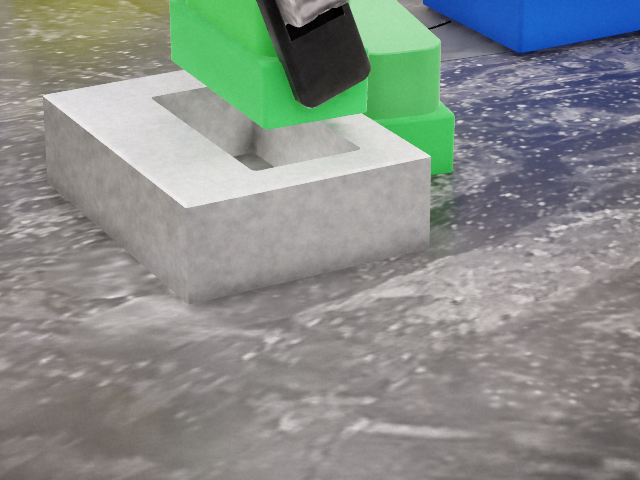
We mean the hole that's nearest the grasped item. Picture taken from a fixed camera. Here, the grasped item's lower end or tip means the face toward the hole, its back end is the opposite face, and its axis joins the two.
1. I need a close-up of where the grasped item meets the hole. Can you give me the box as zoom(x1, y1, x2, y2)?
zoom(70, 0, 460, 390)
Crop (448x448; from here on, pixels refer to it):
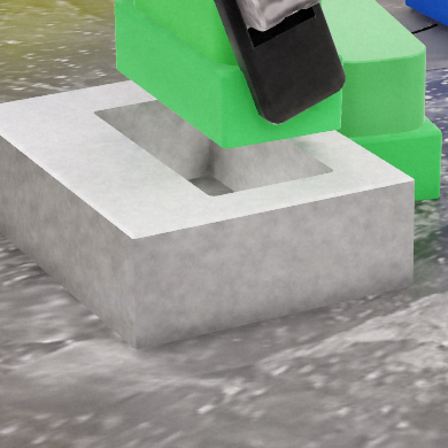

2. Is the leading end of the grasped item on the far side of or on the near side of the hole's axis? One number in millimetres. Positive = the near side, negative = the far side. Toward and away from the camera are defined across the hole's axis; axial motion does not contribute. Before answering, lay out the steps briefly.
Lower end at [225, 97], hole at [210, 140]
Gap along the axis ≈ 7.3 mm
Pushed straight in, it lands at [225, 126]
Its miss has a component of 14.5 px to the far side
Scale that way ≈ 1.45 px/mm
Offset = 14.5 / 1.45 = 10.0 mm
Final answer: -10.0

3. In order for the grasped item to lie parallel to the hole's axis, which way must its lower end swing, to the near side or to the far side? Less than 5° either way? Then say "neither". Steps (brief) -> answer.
Lower end at [225, 97]
10 mm back along its center line: [225, 59]
If it were straight, that would be at [225, 59]
The difference has a component of 0.0 px to the near side
At about 1.35 px/mm, that's 0.0 / 1.35 = 0.0 mm
Its back end leans asin(0.0 / 10) = 0° that way
Final answer: neither

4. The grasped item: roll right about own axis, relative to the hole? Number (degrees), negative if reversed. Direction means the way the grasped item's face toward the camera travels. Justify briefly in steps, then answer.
Across its lower end, its midline runs from [167, 107] to [282, 88]
Matched to the hole, that would run from [167, 108] to [281, 87]
So it's rolled about 2° left
Final answer: -2

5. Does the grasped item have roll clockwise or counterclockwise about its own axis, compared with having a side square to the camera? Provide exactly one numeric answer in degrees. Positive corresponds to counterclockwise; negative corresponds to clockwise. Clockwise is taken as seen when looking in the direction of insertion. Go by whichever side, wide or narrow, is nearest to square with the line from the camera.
26
